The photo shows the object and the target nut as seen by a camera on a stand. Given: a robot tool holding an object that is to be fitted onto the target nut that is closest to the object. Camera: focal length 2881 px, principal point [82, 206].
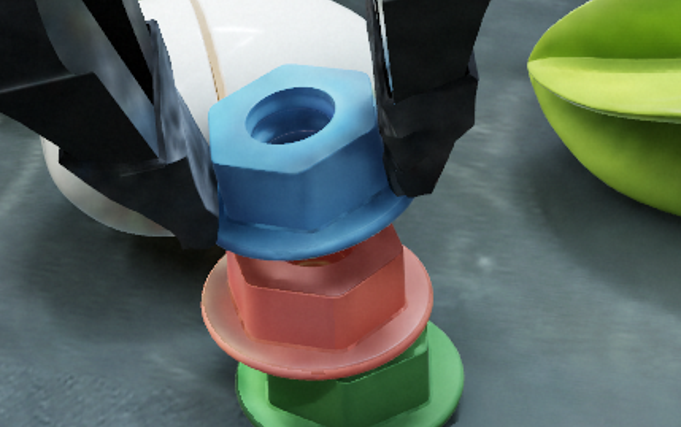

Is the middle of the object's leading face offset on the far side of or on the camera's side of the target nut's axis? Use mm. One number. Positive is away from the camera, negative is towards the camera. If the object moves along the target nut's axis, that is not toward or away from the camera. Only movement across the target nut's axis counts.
1.6

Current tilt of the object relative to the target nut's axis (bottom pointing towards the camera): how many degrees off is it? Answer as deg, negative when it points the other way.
1.6

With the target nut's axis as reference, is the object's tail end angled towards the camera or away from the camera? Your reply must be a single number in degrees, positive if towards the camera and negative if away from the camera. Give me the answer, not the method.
-1.6

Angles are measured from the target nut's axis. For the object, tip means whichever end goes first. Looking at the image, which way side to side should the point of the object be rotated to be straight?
Left

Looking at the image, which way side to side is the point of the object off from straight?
Right

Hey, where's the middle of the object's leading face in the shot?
[310, 186]

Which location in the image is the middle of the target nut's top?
[314, 237]

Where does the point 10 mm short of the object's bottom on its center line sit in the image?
[295, 132]

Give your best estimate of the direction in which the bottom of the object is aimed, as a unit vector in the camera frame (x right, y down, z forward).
[0.26, 0.77, 0.59]

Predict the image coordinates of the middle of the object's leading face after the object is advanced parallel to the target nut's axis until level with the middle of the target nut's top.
[312, 230]

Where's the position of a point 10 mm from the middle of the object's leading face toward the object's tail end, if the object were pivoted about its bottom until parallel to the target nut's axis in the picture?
[307, 132]
